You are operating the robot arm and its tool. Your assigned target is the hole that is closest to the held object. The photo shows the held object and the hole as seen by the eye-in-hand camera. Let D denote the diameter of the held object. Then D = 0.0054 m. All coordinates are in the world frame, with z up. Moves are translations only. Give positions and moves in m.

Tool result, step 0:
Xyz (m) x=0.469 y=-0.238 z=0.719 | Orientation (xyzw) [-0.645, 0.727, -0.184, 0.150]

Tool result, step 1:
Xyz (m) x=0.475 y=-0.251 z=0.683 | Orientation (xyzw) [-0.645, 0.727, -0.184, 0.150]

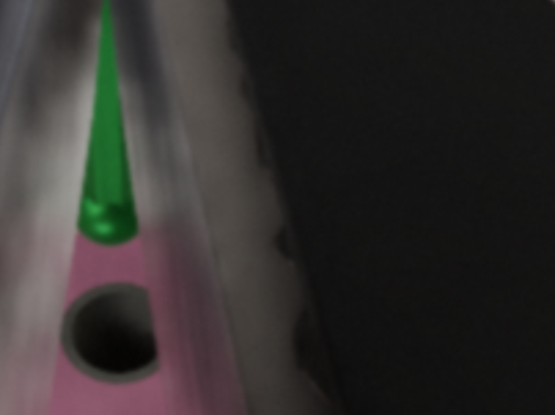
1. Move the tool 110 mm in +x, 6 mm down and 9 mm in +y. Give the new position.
x=0.585 y=-0.242 z=0.677
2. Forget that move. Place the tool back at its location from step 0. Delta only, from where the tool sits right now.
x=-0.006 y=0.013 z=0.036
